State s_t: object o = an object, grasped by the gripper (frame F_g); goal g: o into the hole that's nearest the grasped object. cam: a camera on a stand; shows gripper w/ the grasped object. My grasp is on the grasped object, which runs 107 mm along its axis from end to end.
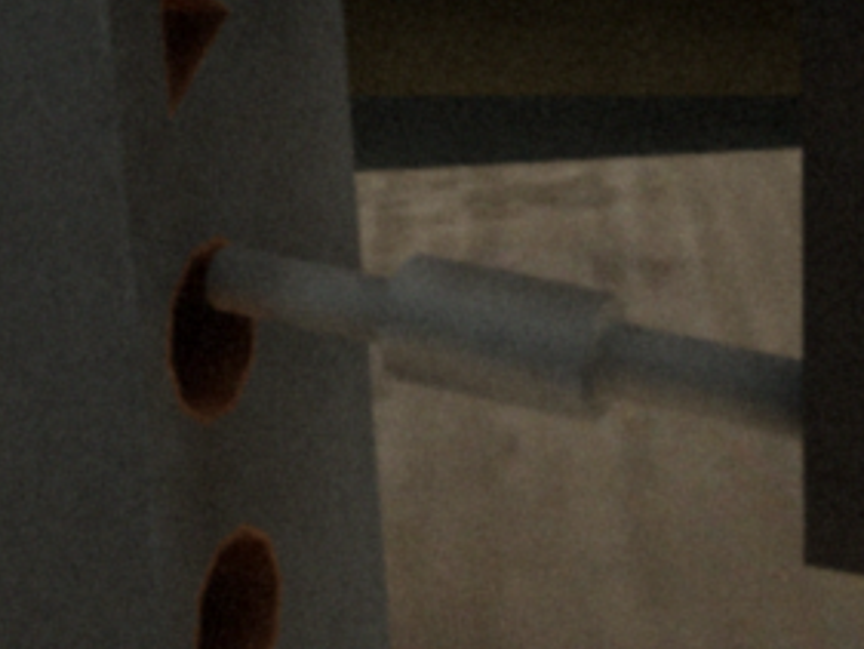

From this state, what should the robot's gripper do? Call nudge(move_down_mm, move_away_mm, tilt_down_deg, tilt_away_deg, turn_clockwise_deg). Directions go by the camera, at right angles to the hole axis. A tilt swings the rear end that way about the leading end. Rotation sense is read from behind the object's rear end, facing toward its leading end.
nudge(4.0, 1.4, -7, -1, 0)
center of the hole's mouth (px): [213, 330]
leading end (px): [221, 276]
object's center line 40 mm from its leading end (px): [743, 389]
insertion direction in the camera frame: [-0.88, -0.03, 0.47]
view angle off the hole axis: 60.9°
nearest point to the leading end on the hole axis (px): [226, 331]
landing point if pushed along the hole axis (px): [209, 275]
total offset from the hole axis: 4 mm
